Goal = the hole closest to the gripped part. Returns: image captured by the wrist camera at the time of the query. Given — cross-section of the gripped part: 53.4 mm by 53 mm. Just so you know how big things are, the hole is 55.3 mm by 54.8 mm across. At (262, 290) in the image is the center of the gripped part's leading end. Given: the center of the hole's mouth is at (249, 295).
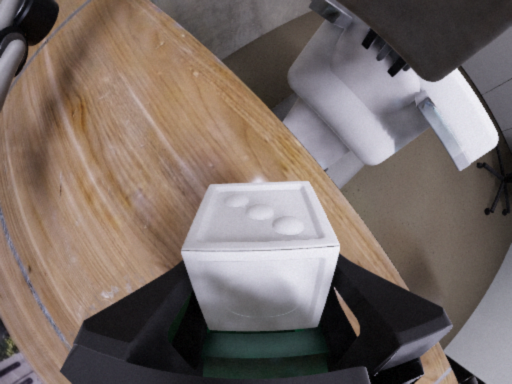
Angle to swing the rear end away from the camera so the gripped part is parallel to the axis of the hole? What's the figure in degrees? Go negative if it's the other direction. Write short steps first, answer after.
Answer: Leading end at (262, 290)
50 mm back along its center line: (259, 214)
If it were straight, that would be at (259, 207)
The difference has a component of 6.3 px toward the camera
At about 0.92 px/mm, that's 6.3 / 0.92 = 6.8 mm
Its rear end leans asin(6.8 / 50) = 8° that way, so its leading end points away from the camera
So: 8
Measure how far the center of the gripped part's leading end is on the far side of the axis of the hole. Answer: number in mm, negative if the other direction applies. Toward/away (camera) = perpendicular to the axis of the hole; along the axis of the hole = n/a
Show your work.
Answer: Leading end at (262, 290), hole at (249, 295)
Gap along the axis ≈ 3.8 mm
Pushed straight in, it lands at (262, 295)
Its miss has a component of 0.8 px toward the camera
Scale that way ≈ 1.21 px/mm
Offset = 0.8 / 1.21 = 0.7 mm
So: -0.7
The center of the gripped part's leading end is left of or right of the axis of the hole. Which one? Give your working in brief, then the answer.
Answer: Leading end at (262, 290), hole at (249, 295)
Gap along the axis ≈ 3.8 mm
Pushed straight in, it lands at (262, 295)
Its miss has a component of 13.5 px right
Scale that way ≈ 1.78 px/mm
Offset = 13.5 / 1.78 = 7.6 mm
So: Right
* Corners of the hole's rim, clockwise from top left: (210, 266), (291, 264), (305, 330), (191, 331)
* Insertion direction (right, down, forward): [0.04, 0.95, 0.32]
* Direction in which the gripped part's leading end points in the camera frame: [0.04, 0.90, 0.44]
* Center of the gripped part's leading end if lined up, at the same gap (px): (248, 290)
